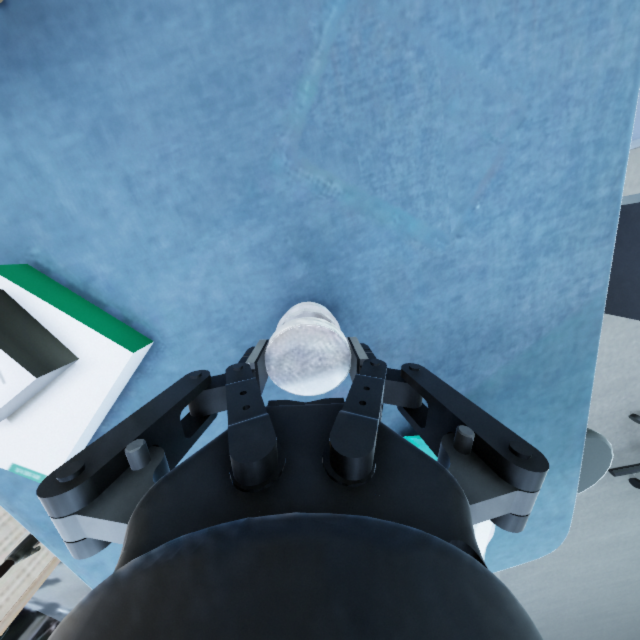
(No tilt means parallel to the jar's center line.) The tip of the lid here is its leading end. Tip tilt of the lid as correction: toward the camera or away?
As correction, the tip should be tilted 7° away from the camera.
